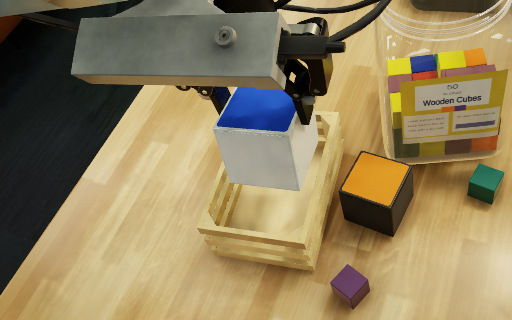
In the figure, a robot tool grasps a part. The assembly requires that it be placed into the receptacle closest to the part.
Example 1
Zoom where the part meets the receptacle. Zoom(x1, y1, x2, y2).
zoom(120, 60, 380, 320)
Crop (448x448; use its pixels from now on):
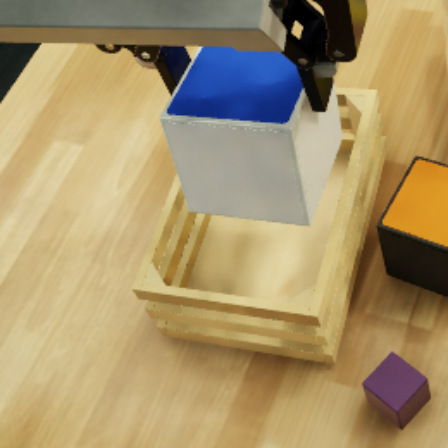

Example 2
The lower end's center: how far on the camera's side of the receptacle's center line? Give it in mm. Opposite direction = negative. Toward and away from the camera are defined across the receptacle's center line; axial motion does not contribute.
11

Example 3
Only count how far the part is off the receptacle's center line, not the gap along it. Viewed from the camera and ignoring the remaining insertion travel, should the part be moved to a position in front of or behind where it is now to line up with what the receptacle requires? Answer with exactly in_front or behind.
behind

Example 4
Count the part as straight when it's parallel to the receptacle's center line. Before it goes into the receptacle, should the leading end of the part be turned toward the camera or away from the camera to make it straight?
away

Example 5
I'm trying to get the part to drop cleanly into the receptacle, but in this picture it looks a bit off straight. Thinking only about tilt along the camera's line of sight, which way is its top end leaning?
Away from the camera

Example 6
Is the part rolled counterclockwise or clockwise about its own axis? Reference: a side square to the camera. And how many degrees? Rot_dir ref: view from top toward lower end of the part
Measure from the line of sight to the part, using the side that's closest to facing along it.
Clockwise, 26.5°

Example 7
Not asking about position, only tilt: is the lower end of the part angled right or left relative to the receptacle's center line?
Left

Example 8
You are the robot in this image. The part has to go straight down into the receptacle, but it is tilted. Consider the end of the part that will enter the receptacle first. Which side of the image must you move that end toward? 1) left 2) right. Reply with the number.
2

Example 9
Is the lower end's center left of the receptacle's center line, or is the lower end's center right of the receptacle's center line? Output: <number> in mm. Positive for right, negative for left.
7

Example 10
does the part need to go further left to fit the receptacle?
yes
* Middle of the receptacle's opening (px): x=259, y=185
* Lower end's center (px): x=267, y=175
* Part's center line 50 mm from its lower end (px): x=252, y=108
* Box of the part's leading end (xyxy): [189, 128, 343, 228]
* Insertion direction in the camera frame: [0.24, 0.59, 0.77]
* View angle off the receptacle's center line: 38.5°
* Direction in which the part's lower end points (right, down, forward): [0.19, 0.71, 0.68]
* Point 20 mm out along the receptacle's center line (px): x=251, y=165
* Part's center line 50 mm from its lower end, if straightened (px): x=247, y=118
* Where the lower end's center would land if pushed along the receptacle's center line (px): x=274, y=194
